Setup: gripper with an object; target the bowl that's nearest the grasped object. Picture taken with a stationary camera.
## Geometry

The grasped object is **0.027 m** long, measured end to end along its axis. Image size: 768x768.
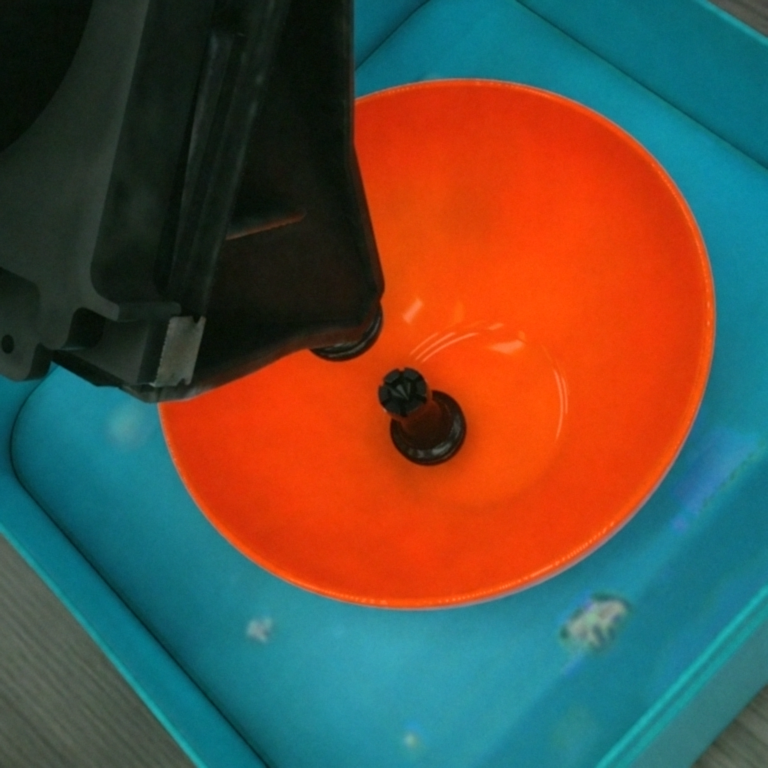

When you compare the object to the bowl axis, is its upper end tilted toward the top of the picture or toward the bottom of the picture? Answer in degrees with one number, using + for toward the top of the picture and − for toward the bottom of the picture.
4.1

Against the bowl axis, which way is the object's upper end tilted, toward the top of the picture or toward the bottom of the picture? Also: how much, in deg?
Up, 4.1°
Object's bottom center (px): [343, 325]
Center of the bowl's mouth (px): [420, 323]
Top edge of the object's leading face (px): [344, 287]
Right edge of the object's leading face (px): [385, 320]
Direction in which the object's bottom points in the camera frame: [0.24, 0.43, 0.87]
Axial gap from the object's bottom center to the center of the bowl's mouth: 1.0 mm
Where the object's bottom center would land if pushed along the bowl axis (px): [344, 327]
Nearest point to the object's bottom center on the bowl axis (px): [419, 321]
